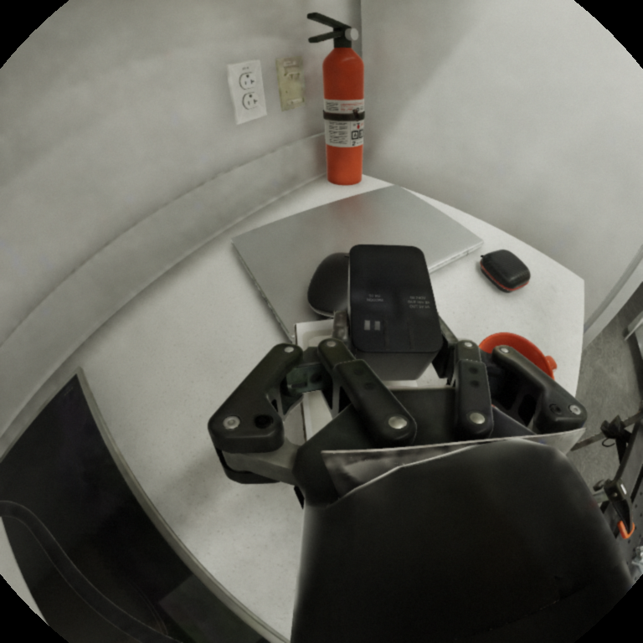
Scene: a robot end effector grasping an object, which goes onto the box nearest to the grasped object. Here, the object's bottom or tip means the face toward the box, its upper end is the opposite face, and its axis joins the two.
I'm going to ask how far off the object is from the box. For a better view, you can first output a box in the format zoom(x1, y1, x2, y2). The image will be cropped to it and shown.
zoom(130, 200, 520, 590)
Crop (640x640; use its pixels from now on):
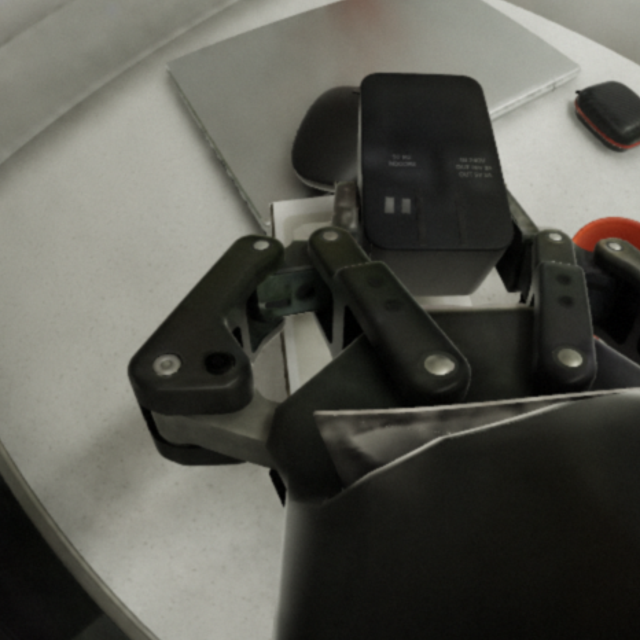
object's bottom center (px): (416, 209)
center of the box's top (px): (377, 311)
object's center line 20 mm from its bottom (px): (423, 181)
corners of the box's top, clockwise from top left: (268, 201), (433, 182), (509, 439), (293, 479)
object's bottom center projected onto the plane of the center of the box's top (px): (406, 250)
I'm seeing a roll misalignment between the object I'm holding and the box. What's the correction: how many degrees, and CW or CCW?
10° CCW
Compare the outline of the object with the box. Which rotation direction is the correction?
Counterclockwise
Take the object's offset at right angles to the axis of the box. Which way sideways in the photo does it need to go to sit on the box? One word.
left
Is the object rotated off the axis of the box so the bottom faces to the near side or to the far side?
far side
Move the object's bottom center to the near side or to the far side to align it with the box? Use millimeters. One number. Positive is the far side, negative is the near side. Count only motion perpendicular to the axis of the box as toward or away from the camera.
-33.5
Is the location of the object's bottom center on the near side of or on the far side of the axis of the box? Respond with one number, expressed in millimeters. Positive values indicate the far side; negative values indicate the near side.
33.5
